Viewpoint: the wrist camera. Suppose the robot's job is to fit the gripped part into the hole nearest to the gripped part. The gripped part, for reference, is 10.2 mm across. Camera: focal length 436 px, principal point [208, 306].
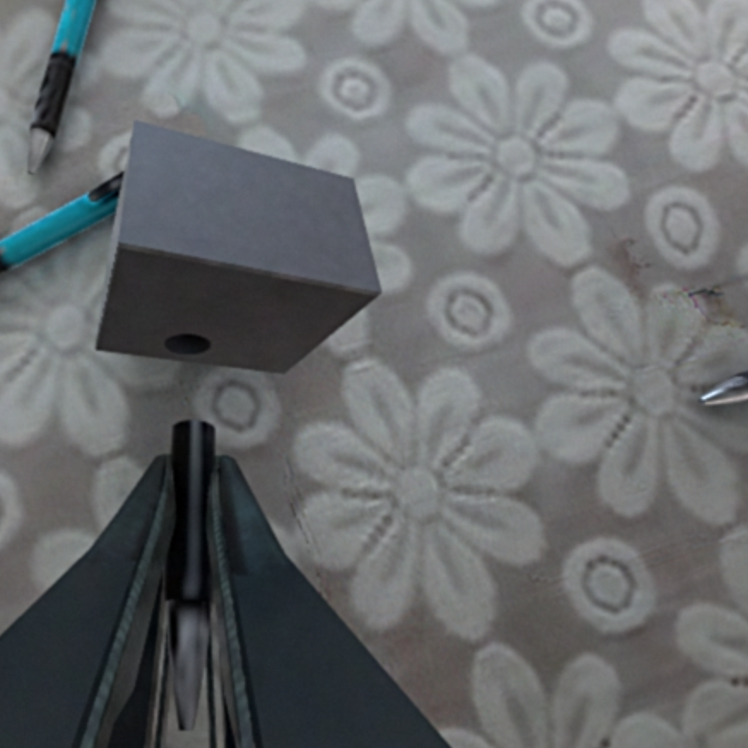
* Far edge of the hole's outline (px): [187, 354]
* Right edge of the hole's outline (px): [211, 345]
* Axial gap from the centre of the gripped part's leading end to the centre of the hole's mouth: 19 mm
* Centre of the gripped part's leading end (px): [193, 429]
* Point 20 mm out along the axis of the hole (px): [185, 428]
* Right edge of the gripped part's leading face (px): [215, 429]
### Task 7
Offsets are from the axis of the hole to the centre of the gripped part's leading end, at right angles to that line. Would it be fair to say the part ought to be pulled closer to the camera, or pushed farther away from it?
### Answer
pulled
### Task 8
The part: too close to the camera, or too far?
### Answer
Too far
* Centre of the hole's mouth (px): [187, 344]
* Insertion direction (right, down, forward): [0.00, -0.86, 0.52]
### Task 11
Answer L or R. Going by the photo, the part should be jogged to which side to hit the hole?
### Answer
L
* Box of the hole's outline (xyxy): [163, 333, 211, 354]
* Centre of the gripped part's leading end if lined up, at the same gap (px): [185, 422]
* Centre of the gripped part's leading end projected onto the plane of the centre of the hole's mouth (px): [194, 354]
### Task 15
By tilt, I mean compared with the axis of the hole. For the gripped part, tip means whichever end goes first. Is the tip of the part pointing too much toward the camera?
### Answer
No
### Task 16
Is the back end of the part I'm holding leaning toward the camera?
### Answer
Yes.
